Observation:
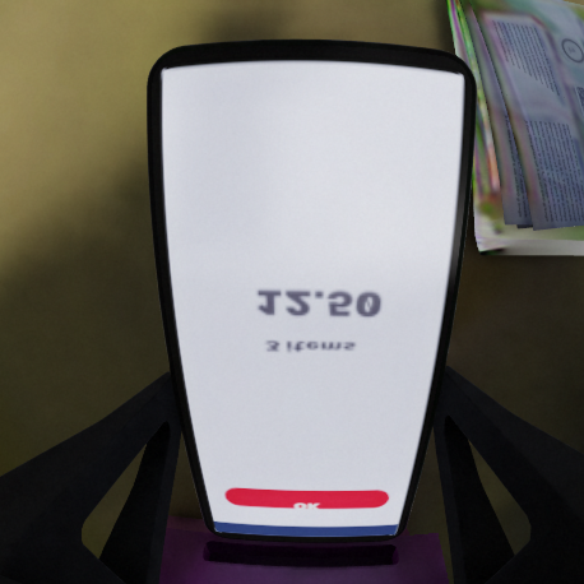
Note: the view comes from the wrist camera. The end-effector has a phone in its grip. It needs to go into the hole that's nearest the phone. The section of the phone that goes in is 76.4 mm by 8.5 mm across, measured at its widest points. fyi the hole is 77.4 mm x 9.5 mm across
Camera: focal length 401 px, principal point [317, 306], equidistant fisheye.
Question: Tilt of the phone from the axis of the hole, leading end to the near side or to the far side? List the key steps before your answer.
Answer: If it were straight, the phone would be seen about 28° from end-on
It's seen about 35° from end-on
Its tail end leans 35 - 28 = 7° to the far side, so its leading end points to the near side
Answer: Near side
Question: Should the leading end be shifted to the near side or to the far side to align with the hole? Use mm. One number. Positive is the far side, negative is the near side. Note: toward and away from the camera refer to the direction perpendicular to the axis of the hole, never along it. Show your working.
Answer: Leading end at [305, 536], hole at [300, 556]
Gap along the axis ≈ 6.6 mm
Pushed straight in, it lands at [305, 544]
Its miss has a component of 12.7 px to the far side
Scale that way ≈ 2.13 px/mm
Offset = 12.7 / 2.13 = 6.0 mm
Answer: -6.0
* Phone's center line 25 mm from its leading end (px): [305, 496]
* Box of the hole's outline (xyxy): [201, 540, 399, 564]
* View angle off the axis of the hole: 26°
